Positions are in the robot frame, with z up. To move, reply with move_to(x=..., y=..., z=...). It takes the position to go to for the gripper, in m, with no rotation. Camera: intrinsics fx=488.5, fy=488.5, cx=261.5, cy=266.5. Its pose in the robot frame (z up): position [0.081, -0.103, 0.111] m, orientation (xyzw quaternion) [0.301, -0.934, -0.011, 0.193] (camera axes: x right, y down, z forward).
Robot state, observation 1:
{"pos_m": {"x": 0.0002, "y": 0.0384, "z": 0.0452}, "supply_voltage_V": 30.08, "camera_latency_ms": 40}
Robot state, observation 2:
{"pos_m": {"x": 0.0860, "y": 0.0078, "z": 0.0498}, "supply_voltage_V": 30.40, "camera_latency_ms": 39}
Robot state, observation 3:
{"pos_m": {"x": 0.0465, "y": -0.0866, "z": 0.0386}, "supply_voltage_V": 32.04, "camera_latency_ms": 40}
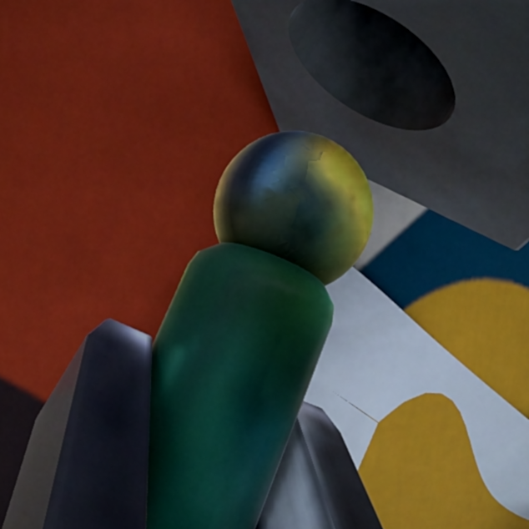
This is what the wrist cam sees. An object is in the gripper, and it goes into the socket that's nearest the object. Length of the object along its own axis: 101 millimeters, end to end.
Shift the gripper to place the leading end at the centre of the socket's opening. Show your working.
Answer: Now at {"x": 0.0465, "y": -0.0866, "z": 0.0386}
Move by {"x": 0.0007, "y": -0.0147, "z": 0.0005}
x: 0.0465 + 0.0007 = 0.0472
y: -0.0866 - 0.0147 = -0.1013
z: 0.0386 + 0.0005 = 0.0391
=> move_to(x=0.0472, y=-0.1013, z=0.0391)

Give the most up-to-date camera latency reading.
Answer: 40 ms

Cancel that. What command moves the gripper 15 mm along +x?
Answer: move_to(x=0.0615, y=-0.0866, z=0.0386)

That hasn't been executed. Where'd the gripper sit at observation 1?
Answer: {"x": 0.0002, "y": 0.0384, "z": 0.0452}
